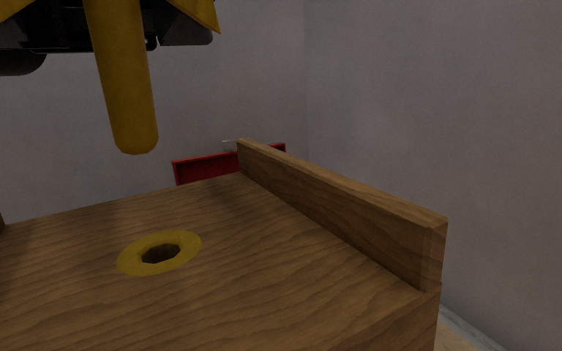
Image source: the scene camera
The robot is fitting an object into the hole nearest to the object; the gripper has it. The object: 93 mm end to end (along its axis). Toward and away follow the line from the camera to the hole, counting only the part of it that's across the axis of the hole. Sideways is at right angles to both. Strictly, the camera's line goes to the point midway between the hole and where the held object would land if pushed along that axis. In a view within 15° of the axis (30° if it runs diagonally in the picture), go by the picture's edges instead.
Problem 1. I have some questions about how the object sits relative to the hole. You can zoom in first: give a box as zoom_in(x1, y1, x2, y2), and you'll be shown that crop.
zoom_in(0, 0, 340, 340)
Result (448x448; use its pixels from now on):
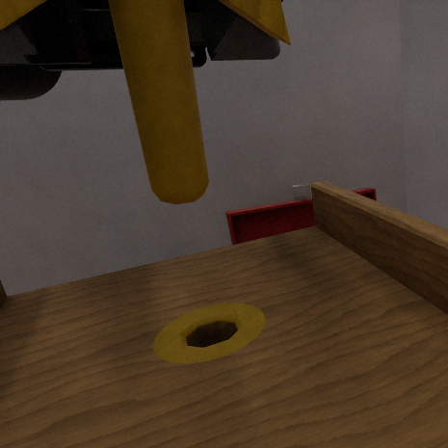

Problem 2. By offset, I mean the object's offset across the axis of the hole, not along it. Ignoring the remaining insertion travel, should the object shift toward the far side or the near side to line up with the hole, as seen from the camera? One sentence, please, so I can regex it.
It should shift toward the far side.

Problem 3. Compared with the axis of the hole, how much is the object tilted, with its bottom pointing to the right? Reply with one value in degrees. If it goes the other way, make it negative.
-2

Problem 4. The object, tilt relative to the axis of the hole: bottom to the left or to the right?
Left

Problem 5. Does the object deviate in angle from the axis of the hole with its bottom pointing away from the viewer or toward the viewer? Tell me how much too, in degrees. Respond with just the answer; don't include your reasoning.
Away, 15 degrees

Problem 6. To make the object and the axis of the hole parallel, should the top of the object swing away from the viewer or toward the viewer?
Away
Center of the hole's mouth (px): x=211, y=329
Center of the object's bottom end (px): x=182, y=195
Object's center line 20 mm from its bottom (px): x=162, y=90
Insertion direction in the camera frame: [0.06, 0.94, 0.33]
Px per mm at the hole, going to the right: 4.8
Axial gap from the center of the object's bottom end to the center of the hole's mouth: 32 mm
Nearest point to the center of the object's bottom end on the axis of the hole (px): x=180, y=192
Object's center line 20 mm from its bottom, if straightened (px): x=157, y=87
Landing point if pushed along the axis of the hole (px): x=213, y=335
